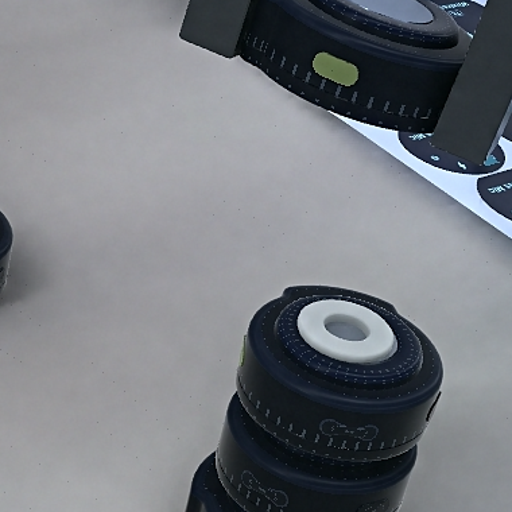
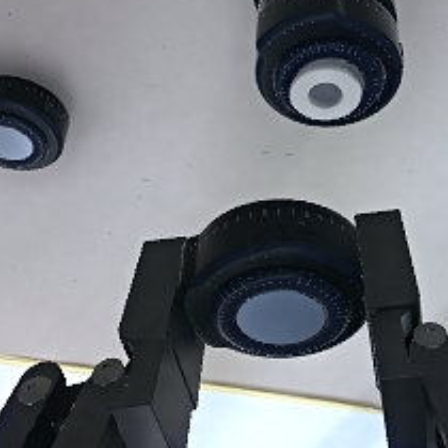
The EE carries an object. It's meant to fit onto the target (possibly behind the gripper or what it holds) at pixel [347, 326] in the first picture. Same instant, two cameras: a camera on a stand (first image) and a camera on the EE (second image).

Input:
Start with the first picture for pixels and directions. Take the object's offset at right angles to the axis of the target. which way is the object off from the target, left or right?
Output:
left

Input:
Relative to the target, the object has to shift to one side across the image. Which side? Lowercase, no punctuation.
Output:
right

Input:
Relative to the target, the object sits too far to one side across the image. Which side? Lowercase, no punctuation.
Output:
left

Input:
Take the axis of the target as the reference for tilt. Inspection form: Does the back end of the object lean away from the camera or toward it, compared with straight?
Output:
The back end leans 7° away from the camera.

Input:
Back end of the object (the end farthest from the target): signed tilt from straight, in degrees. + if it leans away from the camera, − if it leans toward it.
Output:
7°

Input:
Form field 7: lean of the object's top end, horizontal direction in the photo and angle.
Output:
Right, 4°
